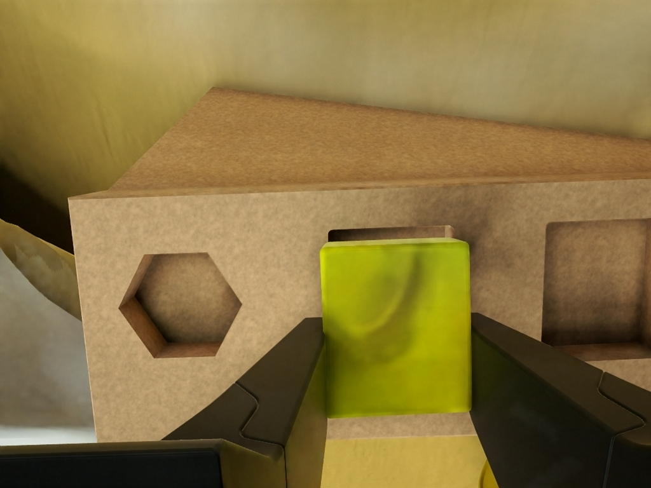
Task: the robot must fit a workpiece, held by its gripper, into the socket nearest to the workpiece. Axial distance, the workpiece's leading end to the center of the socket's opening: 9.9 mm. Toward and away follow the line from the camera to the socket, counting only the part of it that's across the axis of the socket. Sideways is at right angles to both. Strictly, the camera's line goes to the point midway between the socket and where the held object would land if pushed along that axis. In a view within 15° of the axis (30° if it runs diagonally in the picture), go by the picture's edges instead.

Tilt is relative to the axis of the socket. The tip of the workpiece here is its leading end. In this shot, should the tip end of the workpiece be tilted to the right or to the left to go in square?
It should be tilted to the right.
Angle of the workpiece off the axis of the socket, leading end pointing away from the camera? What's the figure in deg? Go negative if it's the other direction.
4
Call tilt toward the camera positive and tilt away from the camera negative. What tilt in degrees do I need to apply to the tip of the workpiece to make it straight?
+4°
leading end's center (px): x=389, y=313
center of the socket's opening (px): x=391, y=299
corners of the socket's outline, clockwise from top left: x=326, y=229, x=455, y=224, x=454, y=365, x=331, y=369
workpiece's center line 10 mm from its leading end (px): x=395, y=325
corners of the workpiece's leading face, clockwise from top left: x=322, y=241, x=452, y=236, x=454, y=384, x=327, y=388
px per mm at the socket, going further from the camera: 4.2
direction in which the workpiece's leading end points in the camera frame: [0.00, -0.10, 1.00]
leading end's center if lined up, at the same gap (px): x=397, y=311
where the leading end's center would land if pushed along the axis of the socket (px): x=384, y=300
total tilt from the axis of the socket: 4°
